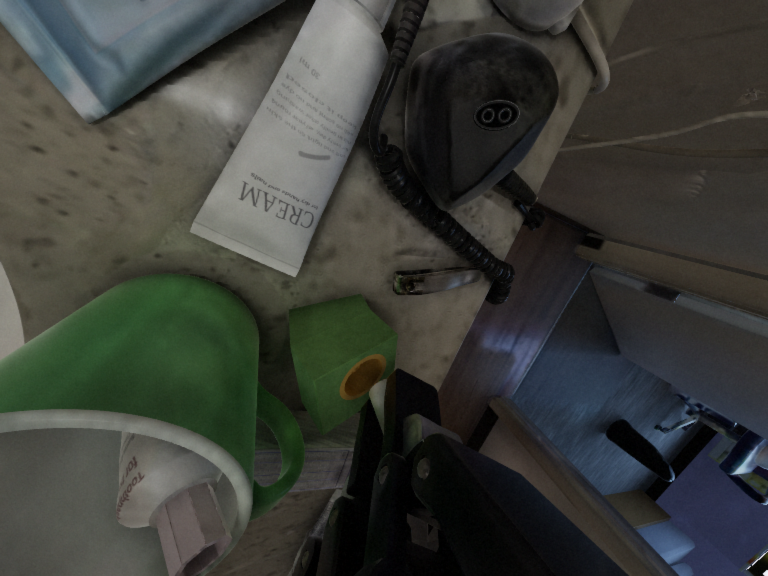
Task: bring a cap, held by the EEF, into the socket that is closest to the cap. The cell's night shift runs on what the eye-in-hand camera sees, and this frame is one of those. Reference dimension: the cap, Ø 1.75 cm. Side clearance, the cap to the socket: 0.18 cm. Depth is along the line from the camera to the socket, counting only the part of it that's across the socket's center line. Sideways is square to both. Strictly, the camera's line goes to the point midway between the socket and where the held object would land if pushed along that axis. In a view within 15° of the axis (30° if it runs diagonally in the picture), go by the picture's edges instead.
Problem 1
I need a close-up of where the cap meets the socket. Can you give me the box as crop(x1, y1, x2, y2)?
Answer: crop(330, 340, 430, 440)
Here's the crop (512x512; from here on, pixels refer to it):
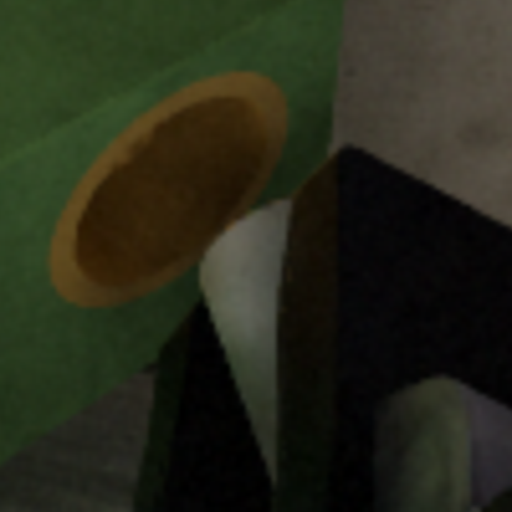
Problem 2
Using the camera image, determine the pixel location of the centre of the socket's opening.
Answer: (174, 191)
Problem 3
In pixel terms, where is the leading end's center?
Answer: (292, 244)
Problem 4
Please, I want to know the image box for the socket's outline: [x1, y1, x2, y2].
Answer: [74, 95, 267, 285]
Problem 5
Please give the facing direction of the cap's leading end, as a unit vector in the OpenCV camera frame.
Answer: [-0.29, -0.64, 0.71]
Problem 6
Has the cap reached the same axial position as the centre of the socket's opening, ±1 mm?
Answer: no
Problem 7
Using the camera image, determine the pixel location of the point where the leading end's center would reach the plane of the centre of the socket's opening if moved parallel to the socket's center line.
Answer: (226, 169)
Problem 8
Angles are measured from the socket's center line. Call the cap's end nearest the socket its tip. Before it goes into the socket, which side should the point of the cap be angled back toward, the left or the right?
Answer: It should be angled back toward the left.
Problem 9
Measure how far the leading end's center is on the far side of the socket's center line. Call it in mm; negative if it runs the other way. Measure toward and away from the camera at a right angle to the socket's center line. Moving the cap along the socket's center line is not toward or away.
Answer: 4
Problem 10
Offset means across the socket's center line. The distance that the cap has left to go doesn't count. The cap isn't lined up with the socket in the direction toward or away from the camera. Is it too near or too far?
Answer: Too far
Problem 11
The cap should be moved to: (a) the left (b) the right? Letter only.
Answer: a
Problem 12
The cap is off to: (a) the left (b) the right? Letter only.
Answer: b
